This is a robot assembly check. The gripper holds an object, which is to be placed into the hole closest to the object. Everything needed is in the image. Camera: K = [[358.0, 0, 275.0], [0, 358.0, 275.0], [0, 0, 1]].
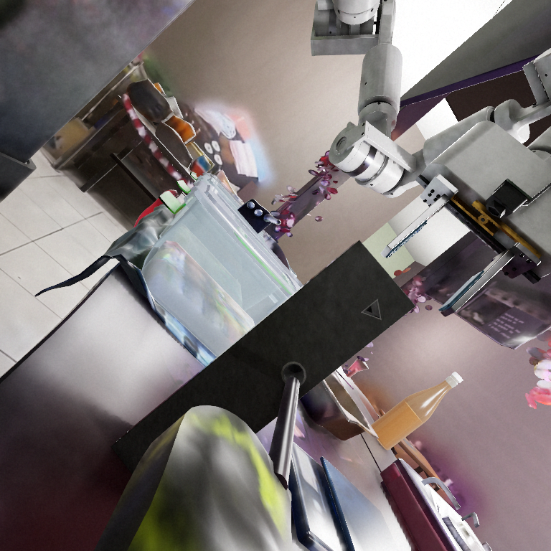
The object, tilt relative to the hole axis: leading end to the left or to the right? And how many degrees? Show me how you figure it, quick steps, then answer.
Leading end at (292, 383)
50 mm back along its center line: (287, 426)
If it were straight, that would be at (286, 421)
The difference has a component of 1.1 px to the right
At about 2.38 px/mm, that's 1.1 / 2.38 = 0.5 mm
Its tail end leans asin(0.5 / 50) = 1° that way, so its leading end points to the left
Final answer: Left, 1°
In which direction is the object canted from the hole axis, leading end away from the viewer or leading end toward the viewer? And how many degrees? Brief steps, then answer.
If it were straight, the object would be seen about 18° from end-on
It's seen about 21° from end-on
Its tail end leans 21 - 18 = 3° away from the viewer, so its leading end points toward the viewer
Final answer: Toward, 3°
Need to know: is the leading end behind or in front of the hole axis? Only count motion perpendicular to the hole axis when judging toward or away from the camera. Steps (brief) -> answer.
Leading end at (292, 383), hole at (293, 374)
Gap along the axis ≈ 1.1 mm
Pushed straight in, it lands at (292, 383)
Its miss has a component of 8.6 px away from the viewer
Scale that way ≈ 1.76 px/mm
Offset = 8.6 / 1.76 = 4.9 mm
Final answer: Behind
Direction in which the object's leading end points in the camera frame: [0.09, -0.06, 0.99]
